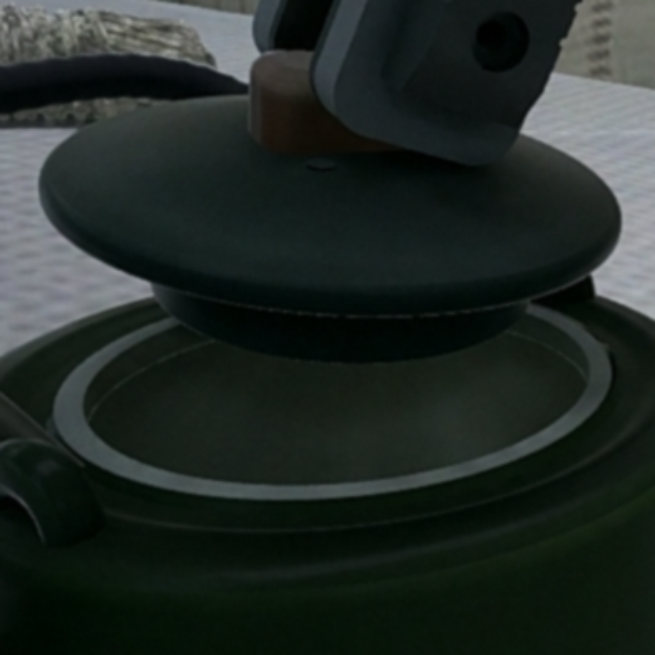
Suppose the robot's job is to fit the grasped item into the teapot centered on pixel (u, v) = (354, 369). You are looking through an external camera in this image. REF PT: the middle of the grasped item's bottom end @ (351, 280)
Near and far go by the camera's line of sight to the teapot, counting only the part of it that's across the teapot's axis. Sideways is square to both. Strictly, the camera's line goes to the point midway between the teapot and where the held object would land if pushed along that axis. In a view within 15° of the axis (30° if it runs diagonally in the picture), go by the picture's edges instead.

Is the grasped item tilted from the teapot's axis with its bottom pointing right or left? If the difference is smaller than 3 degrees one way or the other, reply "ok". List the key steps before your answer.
Bottom at (351, 280)
10 mm back along its center line: (356, 203)
If it were straight, that would be at (347, 200)
The difference has a component of 8.0 px right
At about 9.21 px/mm, that's 8.0 / 9.21 = 0.9 mm
Its back end leans asin(0.9 / 10) = 5° that way, so its bottom points left
Answer: Left
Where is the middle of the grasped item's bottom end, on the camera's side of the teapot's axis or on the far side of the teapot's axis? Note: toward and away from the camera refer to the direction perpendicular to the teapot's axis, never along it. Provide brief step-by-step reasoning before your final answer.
Bottom at (351, 280), teapot at (354, 369)
Gap along the axis ≈ 8.4 mm
Pushed straight in, it lands at (355, 344)
Its miss has a component of 24.9 px away from the camera
Scale that way ≈ 3.25 px/mm
Offset = 24.9 / 3.25 = 7.7 mm
Answer: Far side
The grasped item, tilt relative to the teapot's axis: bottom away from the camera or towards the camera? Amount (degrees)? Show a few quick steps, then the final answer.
If it were straight, the grasped item would be seen about 71° from end-on
It's seen about 65° from end-on
Its back end leans 71 - 65 = 6° towards the camera, so its bottom points away from the camera
Answer: 6 degrees away
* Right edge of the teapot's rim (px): (587, 353)
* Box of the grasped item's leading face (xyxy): [149, 213, 530, 365]
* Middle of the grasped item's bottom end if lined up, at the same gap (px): (351, 302)
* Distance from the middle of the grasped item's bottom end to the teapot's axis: 7.7 mm
